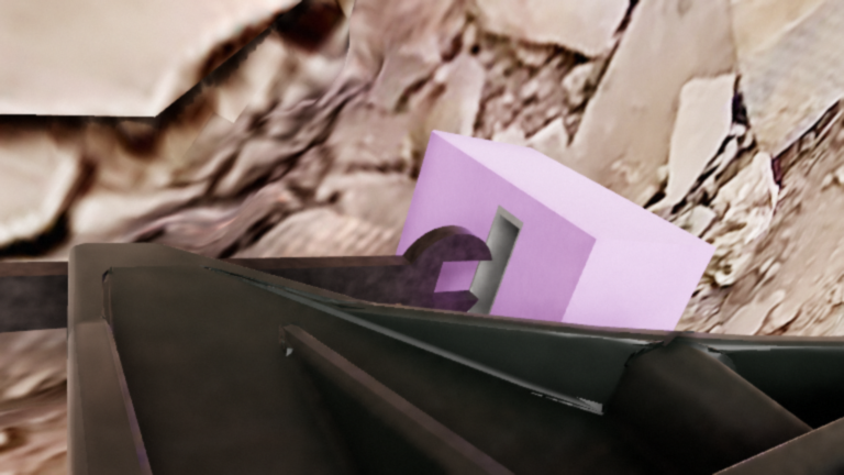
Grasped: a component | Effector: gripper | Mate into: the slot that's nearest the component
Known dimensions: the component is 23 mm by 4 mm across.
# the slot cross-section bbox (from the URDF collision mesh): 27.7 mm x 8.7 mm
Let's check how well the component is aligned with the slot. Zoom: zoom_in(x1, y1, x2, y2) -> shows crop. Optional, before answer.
zoom_in(240, 130, 540, 430)
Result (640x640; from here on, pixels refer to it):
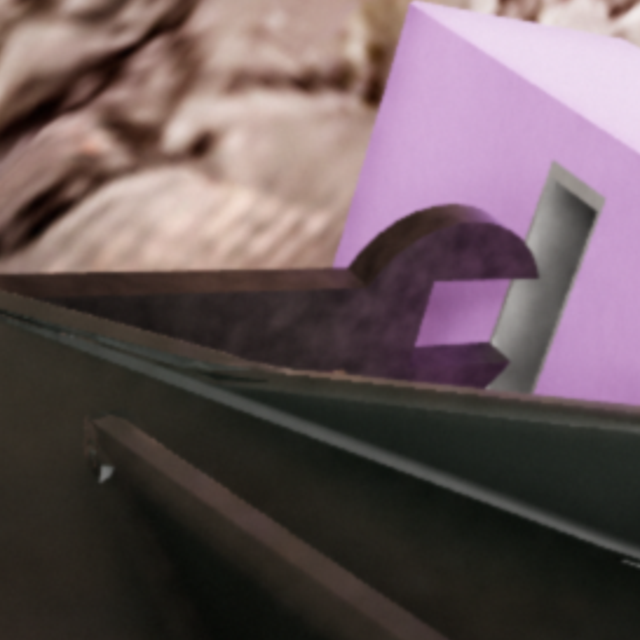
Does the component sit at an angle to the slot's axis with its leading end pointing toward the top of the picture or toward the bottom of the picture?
Up
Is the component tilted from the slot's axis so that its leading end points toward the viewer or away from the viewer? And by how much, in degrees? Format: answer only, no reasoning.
Away, 3 degrees
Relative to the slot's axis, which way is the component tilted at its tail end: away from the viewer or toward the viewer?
Toward
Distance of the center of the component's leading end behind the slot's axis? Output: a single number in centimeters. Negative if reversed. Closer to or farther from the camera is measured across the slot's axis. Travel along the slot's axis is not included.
0.0
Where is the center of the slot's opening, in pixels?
(531, 310)
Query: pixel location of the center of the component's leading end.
(513, 311)
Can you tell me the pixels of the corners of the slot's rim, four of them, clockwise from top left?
(550, 176), (597, 211), (512, 441), (472, 396)
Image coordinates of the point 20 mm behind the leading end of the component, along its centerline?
(353, 318)
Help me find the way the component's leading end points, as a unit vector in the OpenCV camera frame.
[0.83, 0.00, 0.56]
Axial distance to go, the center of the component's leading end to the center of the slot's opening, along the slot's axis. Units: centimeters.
0.2 cm
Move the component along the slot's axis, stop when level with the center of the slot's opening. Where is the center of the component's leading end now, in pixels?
(531, 311)
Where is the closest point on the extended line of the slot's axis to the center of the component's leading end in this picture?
(513, 309)
